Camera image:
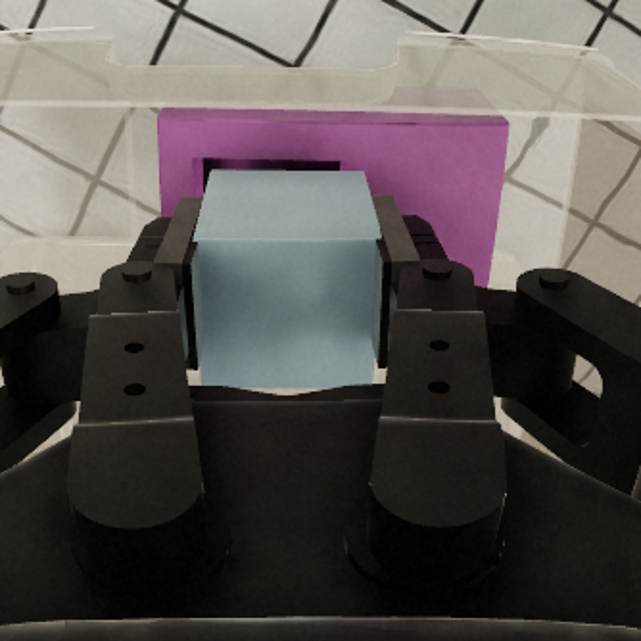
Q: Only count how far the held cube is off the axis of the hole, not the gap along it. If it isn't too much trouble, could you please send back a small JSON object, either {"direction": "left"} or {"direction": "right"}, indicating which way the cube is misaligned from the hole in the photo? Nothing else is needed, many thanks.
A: {"direction": "right"}
